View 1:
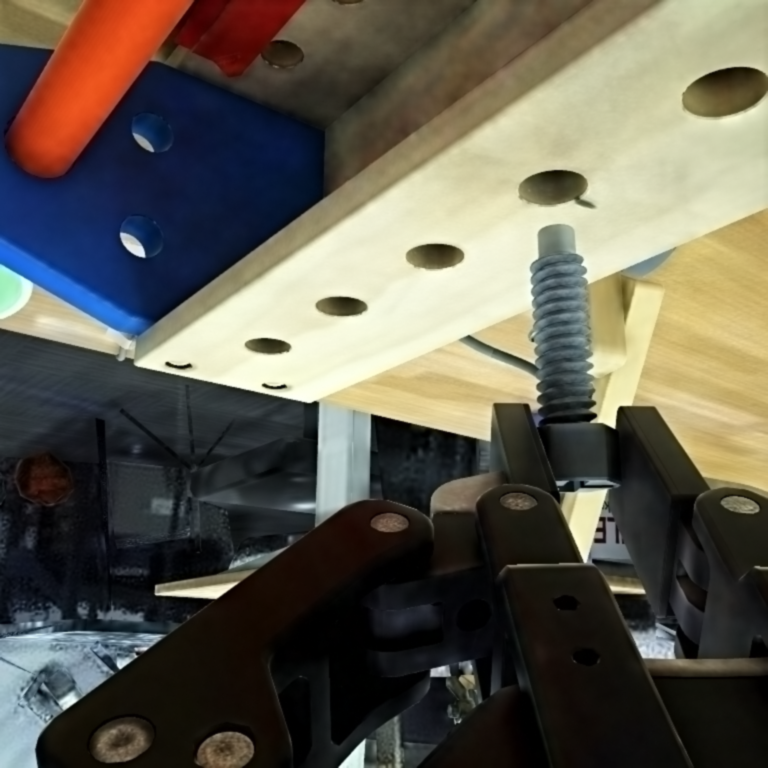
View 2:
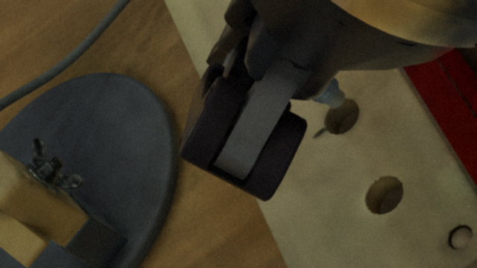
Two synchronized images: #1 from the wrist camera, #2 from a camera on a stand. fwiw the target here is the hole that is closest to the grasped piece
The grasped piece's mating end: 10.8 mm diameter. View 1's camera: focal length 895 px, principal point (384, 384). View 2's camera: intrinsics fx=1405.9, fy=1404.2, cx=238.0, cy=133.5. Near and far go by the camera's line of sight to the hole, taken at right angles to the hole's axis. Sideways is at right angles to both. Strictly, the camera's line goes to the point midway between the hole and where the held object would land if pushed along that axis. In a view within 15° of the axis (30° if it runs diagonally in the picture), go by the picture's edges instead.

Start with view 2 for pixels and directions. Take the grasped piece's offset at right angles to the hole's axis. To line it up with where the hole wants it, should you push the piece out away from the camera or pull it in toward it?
Push out
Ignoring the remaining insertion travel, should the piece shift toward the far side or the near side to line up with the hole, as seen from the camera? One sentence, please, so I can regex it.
It should shift toward the far side.
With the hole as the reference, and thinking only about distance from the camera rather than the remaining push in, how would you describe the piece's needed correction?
Further from the camera
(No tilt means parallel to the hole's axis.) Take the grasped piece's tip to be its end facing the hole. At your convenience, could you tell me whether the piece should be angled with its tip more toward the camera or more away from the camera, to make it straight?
Away
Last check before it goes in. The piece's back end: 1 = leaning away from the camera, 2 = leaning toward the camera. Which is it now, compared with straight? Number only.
1
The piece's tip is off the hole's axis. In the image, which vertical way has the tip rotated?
Up
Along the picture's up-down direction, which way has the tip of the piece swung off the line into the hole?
Upward
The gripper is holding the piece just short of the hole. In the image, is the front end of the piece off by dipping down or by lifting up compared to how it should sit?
up
